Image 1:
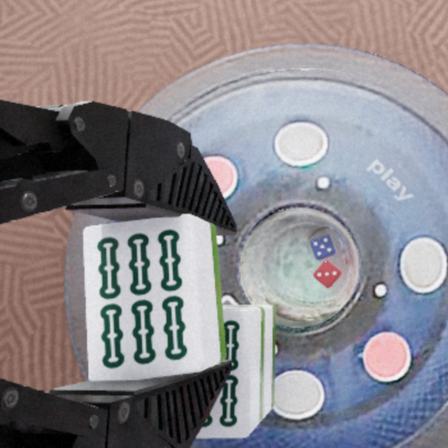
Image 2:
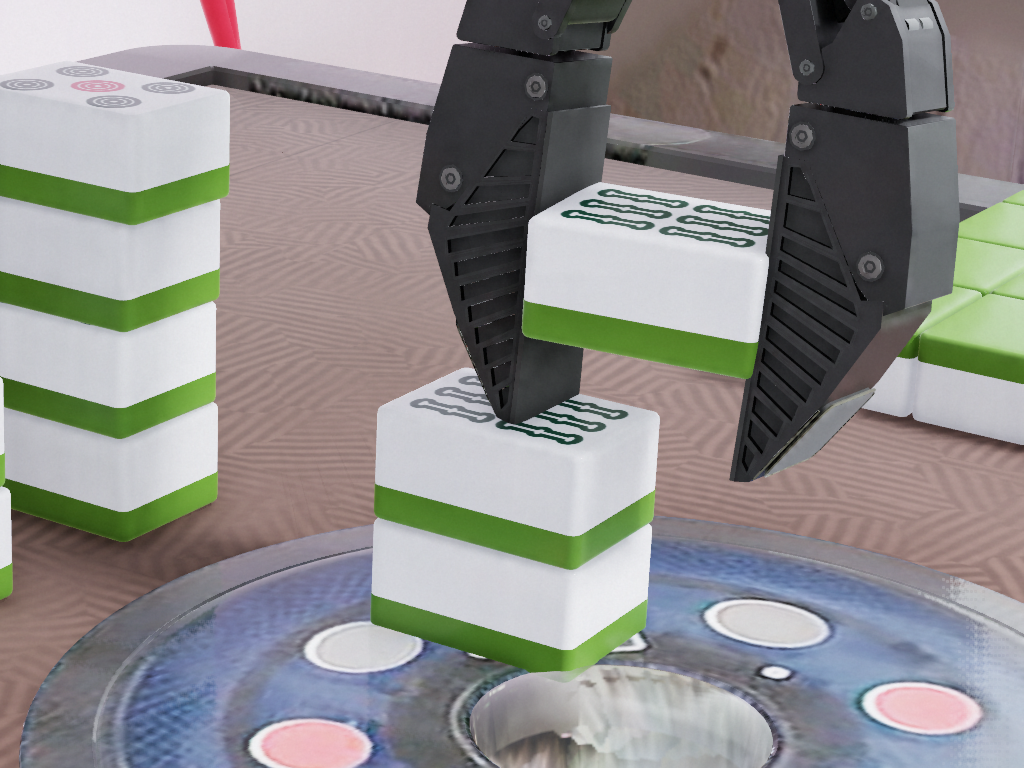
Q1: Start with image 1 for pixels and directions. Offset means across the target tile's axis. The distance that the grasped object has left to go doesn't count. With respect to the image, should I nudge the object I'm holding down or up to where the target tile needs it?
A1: down
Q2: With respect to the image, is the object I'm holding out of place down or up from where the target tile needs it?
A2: up
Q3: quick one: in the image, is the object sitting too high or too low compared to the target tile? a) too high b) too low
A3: a
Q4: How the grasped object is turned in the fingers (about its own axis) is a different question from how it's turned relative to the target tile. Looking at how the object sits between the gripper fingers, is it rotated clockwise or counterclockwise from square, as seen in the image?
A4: Counterclockwise
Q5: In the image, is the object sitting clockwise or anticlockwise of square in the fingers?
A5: anticlockwise
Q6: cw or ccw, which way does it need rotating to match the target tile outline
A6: cw
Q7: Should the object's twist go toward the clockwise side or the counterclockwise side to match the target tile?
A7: clockwise
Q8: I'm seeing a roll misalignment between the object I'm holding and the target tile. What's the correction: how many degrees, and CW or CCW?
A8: 7° CW
